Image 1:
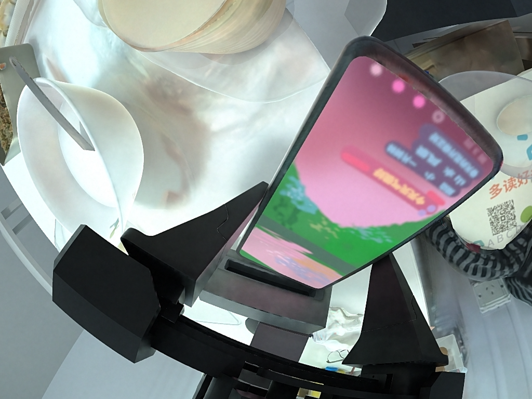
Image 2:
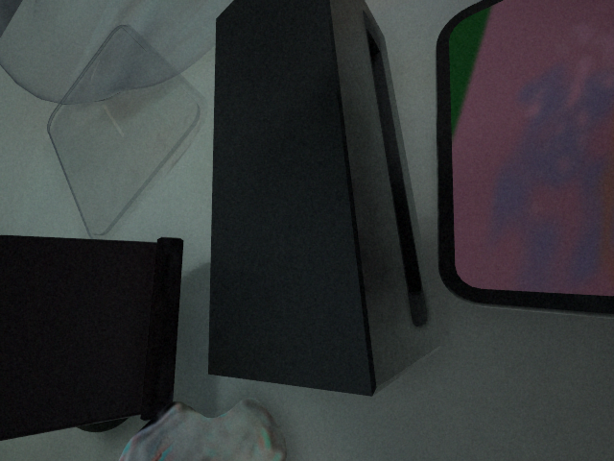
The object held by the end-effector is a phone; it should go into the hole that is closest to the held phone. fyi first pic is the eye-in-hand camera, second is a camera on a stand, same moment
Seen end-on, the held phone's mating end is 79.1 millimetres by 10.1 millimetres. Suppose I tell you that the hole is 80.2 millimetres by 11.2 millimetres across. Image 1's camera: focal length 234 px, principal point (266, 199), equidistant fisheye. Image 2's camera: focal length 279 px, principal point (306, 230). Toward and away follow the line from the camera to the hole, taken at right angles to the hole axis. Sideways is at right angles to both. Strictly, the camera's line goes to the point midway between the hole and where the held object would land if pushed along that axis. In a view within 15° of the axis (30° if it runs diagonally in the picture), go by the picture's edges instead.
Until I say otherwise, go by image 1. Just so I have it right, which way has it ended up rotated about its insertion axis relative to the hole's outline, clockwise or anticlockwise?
Clockwise

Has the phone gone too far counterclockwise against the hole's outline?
No

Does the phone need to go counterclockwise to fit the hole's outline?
Yes

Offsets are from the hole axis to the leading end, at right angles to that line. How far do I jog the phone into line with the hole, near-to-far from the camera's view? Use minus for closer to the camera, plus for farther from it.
-6.0 mm

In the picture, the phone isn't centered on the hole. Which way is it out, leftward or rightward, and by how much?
Rightward, 2.1 mm

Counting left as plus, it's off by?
-2.1 mm

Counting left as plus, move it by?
2.1 mm

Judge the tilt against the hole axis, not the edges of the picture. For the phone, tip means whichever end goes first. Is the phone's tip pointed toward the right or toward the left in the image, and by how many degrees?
Toward the left, 9°

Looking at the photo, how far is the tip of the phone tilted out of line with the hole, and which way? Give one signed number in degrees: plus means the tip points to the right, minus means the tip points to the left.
-9°
